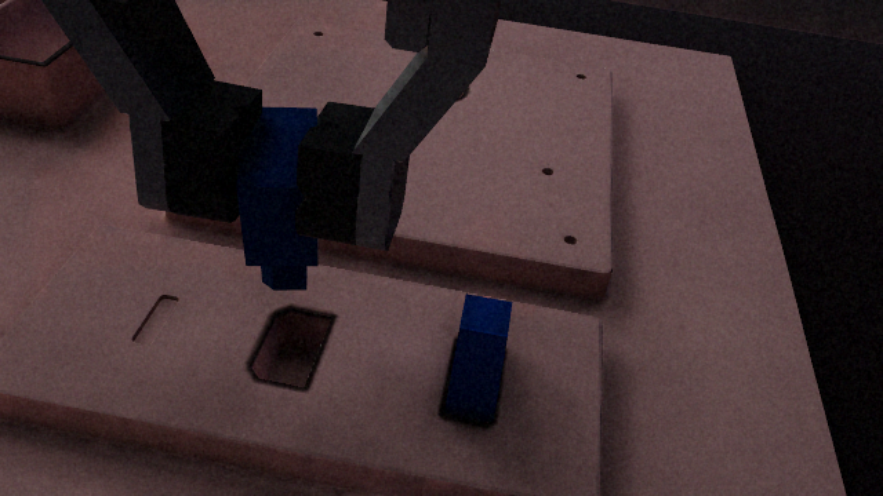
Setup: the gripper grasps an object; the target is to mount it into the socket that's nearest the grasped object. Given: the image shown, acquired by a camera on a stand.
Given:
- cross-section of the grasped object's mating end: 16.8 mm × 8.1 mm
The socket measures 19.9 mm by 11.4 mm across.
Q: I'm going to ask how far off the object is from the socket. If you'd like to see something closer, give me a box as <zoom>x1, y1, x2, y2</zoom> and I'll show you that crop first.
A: <zoom>140, 60, 570, 490</zoom>
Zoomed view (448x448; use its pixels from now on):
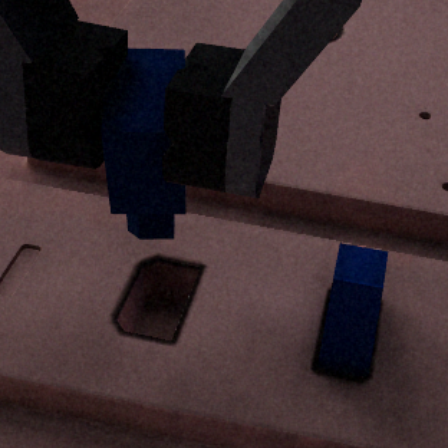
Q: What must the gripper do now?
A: Swing the object's top 5° farther from the camera, pivoting on its leading end. Roll it 16° clockwise, as seen from its top. Then guide it straight in.
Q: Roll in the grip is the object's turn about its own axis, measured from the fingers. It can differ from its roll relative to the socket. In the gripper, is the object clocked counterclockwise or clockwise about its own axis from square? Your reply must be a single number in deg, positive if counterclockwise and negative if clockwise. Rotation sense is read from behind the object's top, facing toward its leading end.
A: 15
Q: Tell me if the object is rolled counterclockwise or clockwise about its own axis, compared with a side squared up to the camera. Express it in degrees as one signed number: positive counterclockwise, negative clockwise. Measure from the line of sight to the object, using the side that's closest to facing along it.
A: -4
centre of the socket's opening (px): (157, 296)
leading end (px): (152, 204)
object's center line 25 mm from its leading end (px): (146, 90)
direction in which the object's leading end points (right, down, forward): [-0.10, 0.71, 0.70]
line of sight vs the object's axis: 45°
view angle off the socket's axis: 44°
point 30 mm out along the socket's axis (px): (153, 172)
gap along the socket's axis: 22.9 mm
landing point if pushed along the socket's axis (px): (155, 295)
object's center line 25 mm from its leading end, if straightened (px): (148, 82)
